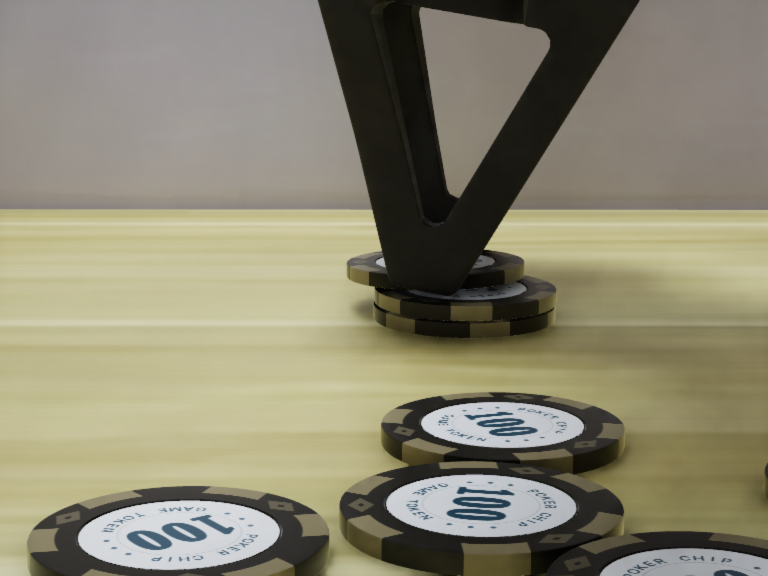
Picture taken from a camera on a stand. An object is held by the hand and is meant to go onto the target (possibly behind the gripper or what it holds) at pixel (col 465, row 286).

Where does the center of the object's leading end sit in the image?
(435, 275)
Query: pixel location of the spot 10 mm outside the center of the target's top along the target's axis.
(465, 242)
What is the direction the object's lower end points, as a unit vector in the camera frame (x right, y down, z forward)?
[0.01, 0.98, 0.17]
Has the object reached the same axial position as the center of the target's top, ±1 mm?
Yes
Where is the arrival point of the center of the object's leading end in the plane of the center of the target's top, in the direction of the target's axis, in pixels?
(435, 278)
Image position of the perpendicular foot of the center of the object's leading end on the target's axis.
(465, 283)
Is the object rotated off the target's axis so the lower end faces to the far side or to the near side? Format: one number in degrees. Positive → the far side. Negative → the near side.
-1
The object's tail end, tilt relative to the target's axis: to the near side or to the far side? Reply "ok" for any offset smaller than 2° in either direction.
ok
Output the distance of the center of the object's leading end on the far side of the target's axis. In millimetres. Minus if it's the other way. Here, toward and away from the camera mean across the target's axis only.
8.8
